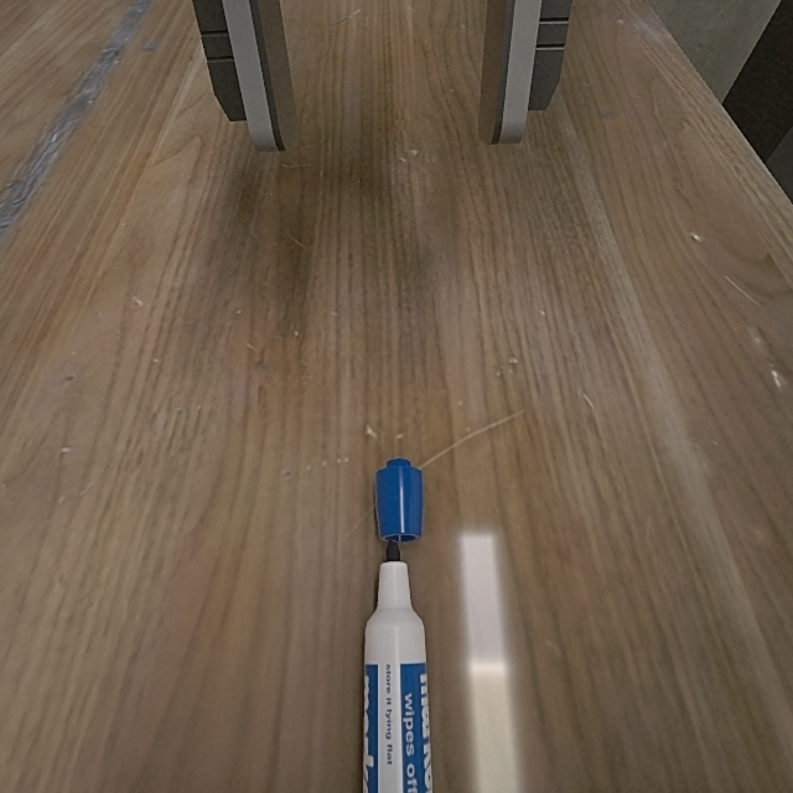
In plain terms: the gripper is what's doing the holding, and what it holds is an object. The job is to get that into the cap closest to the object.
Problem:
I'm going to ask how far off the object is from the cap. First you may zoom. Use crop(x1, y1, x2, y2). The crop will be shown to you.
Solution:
crop(340, 500, 470, 630)
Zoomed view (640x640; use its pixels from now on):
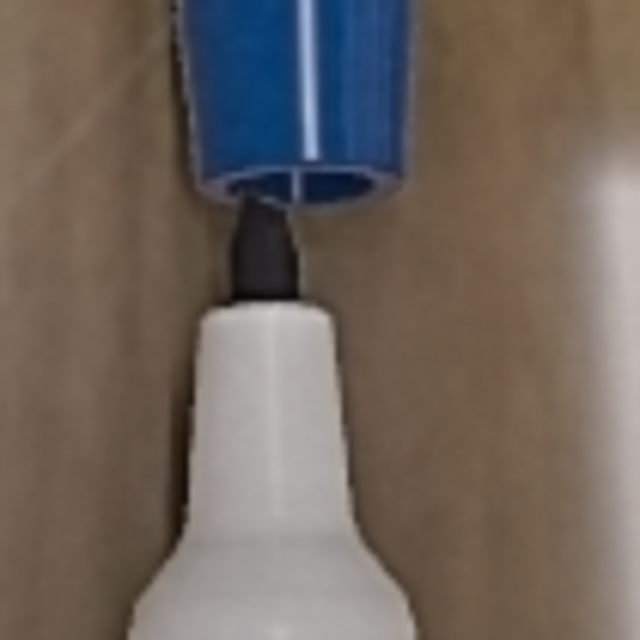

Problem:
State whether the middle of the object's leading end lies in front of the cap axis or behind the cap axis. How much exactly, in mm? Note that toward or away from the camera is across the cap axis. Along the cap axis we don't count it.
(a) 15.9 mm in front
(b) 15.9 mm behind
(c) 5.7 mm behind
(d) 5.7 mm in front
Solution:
d

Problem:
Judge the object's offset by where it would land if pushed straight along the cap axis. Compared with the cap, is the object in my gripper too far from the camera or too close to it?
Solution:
It's too close to the camera.

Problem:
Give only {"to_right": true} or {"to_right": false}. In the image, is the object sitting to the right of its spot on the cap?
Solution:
{"to_right": false}

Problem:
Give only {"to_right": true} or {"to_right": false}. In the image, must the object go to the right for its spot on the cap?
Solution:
{"to_right": true}

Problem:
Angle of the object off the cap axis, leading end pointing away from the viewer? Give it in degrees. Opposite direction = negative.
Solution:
-0.1

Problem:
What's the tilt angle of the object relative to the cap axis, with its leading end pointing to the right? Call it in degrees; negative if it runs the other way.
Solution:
0.0
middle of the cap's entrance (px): [301, 188]
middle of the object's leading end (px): [255, 182]
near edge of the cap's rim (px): [302, 171]
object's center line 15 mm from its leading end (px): [259, 420]
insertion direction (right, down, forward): [-0.02, -0.87, 0.50]
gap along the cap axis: 0.8 mm
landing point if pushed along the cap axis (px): [255, 171]
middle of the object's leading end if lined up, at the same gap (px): [302, 199]
